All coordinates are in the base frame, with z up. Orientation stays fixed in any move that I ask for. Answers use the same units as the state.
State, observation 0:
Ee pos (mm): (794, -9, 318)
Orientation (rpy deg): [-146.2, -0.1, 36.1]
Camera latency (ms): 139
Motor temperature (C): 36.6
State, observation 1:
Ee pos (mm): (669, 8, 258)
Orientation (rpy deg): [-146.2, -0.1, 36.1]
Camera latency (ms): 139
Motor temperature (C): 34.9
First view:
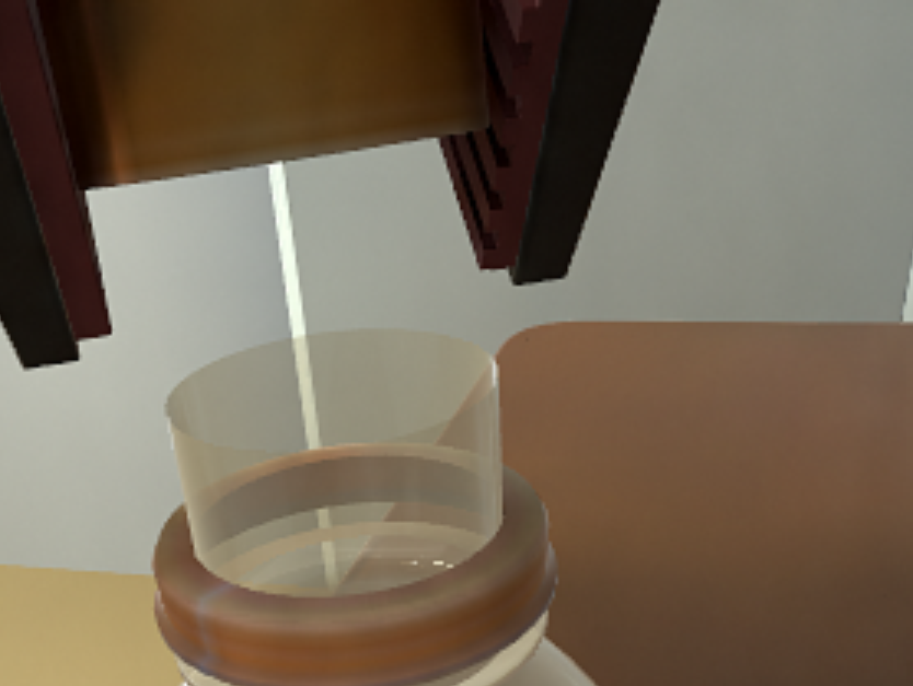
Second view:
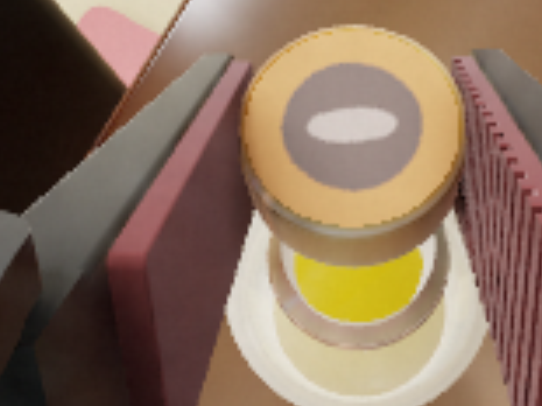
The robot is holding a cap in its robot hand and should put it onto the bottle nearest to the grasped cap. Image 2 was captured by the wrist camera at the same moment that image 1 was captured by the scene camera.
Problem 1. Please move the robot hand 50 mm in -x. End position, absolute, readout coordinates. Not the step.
(619, 8, 258)
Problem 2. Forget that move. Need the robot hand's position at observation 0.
(794, -9, 318)
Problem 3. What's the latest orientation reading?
[-146.2, -0.1, 36.1]
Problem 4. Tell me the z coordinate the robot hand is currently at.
258
